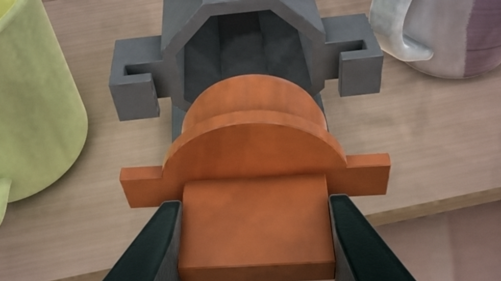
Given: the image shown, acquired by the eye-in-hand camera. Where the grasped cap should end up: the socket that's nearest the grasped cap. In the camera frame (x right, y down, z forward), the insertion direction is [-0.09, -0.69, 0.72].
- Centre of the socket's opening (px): (246, 71)
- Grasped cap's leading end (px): (254, 123)
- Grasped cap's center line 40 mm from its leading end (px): (256, 251)
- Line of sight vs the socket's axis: 36°
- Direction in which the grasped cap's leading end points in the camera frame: [-0.02, -0.74, 0.67]

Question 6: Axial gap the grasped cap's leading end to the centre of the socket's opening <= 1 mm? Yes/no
No
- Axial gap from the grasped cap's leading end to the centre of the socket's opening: 24 mm
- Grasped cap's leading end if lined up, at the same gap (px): (252, 123)
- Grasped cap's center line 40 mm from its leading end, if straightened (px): (269, 243)

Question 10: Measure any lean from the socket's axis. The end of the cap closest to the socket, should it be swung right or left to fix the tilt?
It should be swung left.

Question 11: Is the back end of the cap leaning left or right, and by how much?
Left, 5°

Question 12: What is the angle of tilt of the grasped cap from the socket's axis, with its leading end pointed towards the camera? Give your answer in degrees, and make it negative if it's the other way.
4

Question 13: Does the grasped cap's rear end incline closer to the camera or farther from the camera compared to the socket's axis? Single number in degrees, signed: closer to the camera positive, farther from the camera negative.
-4
